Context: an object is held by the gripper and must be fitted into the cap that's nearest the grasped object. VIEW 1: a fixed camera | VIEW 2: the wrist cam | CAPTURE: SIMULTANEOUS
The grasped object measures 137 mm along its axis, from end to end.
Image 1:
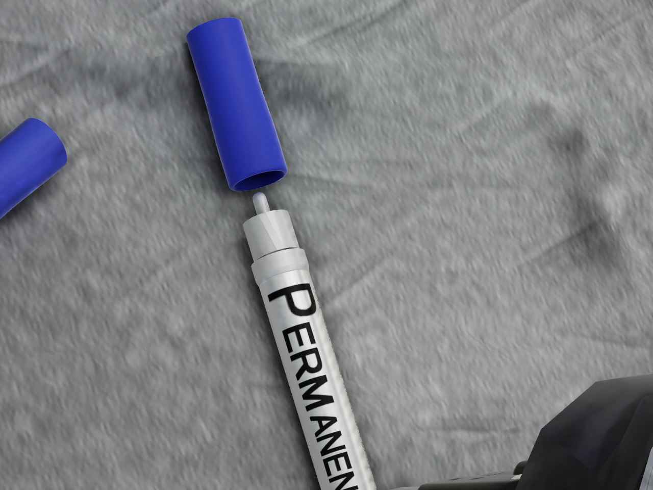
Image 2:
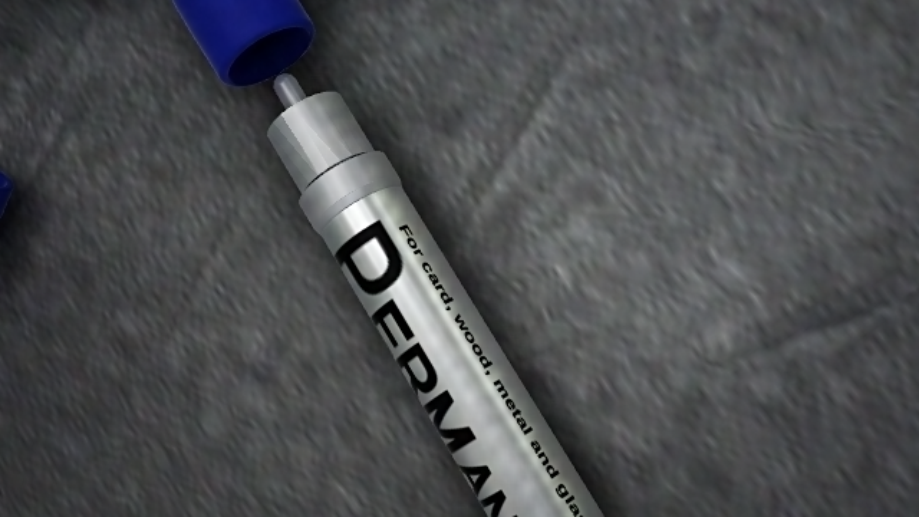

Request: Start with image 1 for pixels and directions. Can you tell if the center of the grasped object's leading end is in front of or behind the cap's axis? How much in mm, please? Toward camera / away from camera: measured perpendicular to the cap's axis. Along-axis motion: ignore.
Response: Behind, 1 mm
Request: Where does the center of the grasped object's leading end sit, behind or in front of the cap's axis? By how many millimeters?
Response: Behind, 1 mm
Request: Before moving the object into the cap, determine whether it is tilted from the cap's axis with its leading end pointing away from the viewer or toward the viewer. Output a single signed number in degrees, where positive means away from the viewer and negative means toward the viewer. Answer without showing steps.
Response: 1
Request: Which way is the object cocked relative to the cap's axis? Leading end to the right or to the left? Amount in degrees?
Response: 0 degrees
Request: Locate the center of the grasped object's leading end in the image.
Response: [257, 192]
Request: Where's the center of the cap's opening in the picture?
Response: [259, 180]
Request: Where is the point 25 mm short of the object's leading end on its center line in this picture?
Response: [283, 277]
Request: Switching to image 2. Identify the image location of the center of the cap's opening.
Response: [269, 56]
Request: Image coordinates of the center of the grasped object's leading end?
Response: [280, 75]
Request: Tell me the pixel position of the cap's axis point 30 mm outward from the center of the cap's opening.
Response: [370, 219]
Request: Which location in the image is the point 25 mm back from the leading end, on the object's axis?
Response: [361, 210]
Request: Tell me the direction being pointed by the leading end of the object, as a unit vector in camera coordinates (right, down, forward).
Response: [-0.52, -0.84, 0.16]
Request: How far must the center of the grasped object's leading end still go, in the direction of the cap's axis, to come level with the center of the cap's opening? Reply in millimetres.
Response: 3 mm
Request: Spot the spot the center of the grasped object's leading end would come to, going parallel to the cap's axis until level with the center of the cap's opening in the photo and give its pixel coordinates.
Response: [270, 60]
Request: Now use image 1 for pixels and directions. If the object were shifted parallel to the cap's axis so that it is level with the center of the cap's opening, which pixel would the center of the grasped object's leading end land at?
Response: [254, 183]
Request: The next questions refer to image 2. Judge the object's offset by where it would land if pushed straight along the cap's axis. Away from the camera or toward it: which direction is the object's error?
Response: Away from the camera.
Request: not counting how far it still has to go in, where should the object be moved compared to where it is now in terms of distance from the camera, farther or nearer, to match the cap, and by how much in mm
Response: nearer, 2 mm
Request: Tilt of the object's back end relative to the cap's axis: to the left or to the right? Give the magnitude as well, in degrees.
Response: Left, 1 degree
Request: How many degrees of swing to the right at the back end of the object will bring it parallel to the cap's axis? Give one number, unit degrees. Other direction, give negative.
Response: 1
